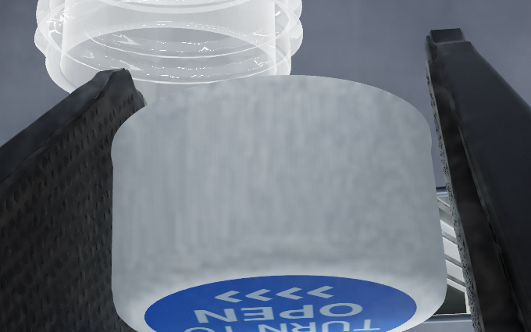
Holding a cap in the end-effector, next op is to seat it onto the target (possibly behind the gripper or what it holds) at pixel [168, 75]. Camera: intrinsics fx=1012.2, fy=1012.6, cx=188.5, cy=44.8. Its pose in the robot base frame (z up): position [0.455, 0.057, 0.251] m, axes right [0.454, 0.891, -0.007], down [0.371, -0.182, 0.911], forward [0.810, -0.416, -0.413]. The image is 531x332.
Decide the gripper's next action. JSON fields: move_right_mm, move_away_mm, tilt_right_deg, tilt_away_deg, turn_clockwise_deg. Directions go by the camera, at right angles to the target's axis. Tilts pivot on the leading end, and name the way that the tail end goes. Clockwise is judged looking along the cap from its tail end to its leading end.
{"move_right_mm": -10.1, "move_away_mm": -0.9, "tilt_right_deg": -1, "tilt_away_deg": 6, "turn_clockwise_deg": 0}
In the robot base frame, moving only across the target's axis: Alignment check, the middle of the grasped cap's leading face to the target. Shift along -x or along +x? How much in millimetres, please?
-x, 5 mm
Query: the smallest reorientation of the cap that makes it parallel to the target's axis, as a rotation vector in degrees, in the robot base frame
[4, 5, 0]
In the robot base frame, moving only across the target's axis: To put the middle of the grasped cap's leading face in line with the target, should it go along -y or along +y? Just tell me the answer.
-y
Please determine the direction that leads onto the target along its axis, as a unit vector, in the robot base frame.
[0.00, 0.00, -1.00]
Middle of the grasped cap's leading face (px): (269, 149)
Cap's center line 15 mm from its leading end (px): (278, 300)
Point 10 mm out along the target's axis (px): (166, 170)
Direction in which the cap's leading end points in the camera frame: [-0.01, -0.86, 0.50]
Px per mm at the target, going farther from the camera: 3.9
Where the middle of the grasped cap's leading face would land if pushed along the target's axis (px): (267, 77)
